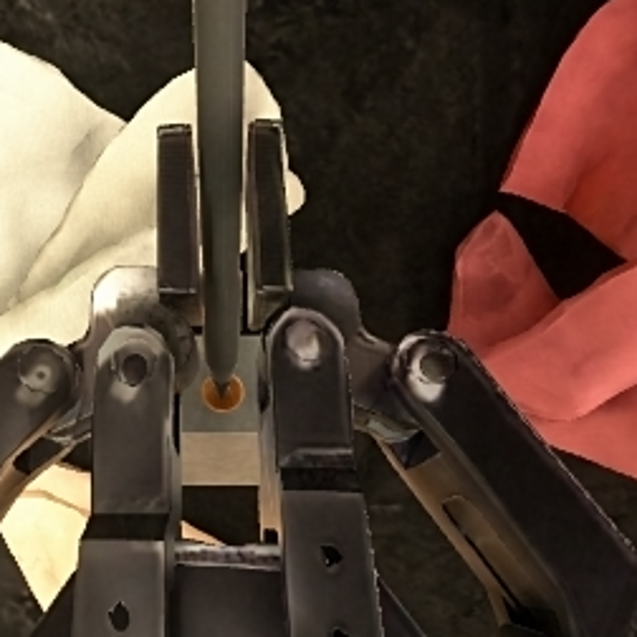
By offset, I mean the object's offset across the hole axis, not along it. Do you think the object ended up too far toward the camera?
Yes
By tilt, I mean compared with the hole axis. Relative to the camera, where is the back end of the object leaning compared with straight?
Away from the camera
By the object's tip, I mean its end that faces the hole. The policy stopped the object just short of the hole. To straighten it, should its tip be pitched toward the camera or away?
Its tip should be pitched away from the camera.
